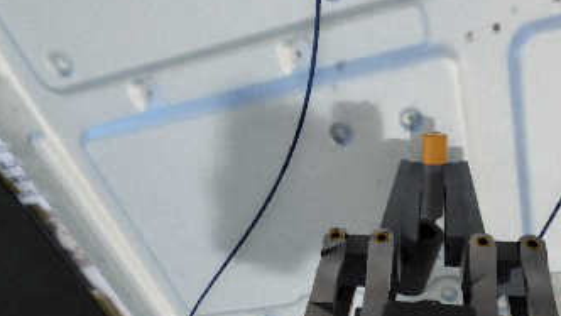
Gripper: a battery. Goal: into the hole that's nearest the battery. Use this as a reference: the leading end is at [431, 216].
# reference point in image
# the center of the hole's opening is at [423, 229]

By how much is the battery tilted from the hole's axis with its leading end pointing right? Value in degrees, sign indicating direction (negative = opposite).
16

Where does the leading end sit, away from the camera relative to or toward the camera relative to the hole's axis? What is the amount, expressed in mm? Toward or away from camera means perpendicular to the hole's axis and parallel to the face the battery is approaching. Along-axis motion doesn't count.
10.9 mm away
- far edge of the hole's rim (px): [425, 223]
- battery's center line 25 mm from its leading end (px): [433, 175]
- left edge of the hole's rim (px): [409, 224]
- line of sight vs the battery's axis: 68 degrees
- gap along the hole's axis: 4.6 mm
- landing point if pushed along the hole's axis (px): [429, 222]
